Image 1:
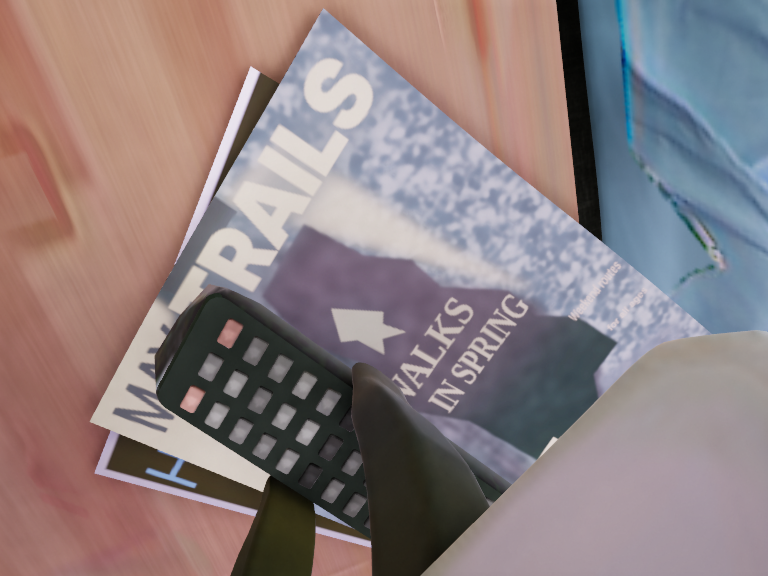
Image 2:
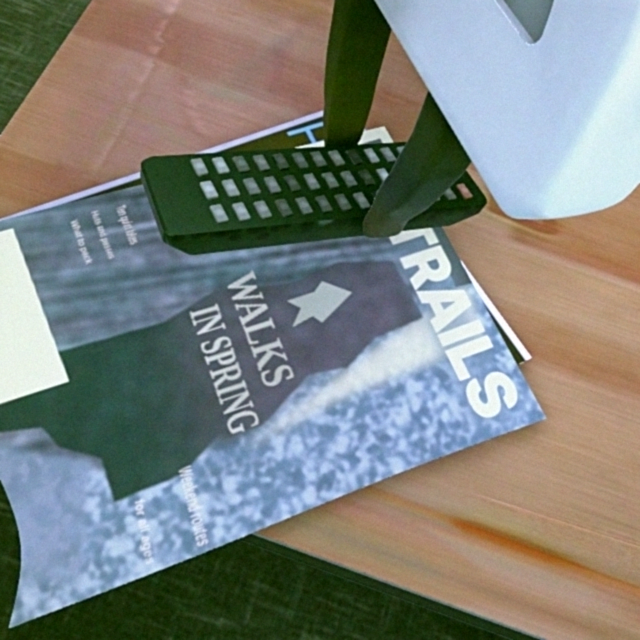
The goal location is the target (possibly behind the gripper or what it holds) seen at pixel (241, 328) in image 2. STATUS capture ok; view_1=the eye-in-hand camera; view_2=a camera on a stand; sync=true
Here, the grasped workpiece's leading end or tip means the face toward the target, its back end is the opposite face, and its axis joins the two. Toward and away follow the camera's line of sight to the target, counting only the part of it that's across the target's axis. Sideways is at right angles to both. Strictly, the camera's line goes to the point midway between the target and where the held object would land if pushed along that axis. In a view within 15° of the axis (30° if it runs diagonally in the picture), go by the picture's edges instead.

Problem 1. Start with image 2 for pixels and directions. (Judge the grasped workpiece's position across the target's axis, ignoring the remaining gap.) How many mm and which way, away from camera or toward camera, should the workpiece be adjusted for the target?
39 mm toward the camera.
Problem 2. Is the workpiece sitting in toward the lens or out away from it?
out
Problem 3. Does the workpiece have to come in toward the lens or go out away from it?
in
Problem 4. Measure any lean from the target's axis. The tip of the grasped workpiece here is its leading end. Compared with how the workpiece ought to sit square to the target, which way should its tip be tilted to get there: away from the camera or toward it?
Away from the camera
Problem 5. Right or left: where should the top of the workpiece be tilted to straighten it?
left
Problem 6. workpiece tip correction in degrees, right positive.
9
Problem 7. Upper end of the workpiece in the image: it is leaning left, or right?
right
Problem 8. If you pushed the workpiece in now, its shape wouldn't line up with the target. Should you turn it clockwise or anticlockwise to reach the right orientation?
Turn it anticlockwise.
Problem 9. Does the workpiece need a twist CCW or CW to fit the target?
It needs a 2° twist CCW.
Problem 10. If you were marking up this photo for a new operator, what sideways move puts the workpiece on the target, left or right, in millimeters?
Left, 33 mm
